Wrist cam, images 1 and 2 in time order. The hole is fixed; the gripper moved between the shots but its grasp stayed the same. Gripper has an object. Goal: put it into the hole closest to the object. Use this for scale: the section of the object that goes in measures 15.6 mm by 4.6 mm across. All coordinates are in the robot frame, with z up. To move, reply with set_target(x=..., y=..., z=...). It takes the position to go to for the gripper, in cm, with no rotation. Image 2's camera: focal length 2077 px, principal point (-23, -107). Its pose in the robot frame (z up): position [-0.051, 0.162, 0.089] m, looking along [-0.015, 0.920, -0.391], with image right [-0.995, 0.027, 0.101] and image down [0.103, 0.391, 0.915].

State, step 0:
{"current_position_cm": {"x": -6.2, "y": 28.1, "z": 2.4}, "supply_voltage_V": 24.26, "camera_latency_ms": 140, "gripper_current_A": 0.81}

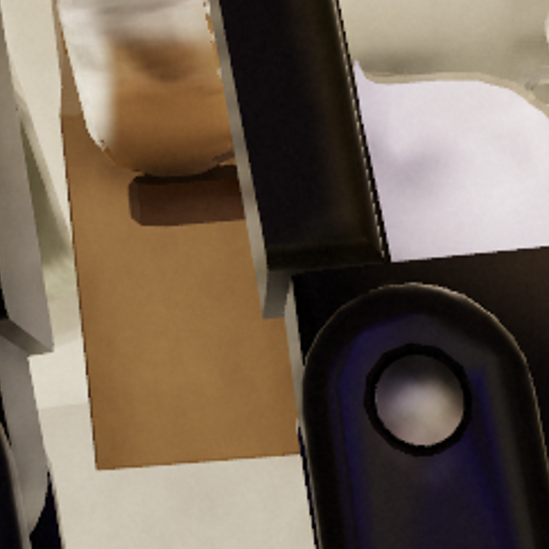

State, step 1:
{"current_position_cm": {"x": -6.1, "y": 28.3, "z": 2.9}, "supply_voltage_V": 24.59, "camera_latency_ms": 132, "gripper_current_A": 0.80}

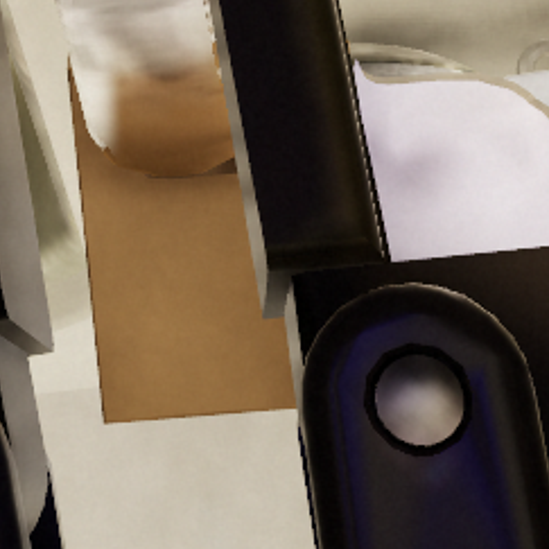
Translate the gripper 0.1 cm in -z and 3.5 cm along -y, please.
set_target(x=-6.1, y=24.8, z=2.8)
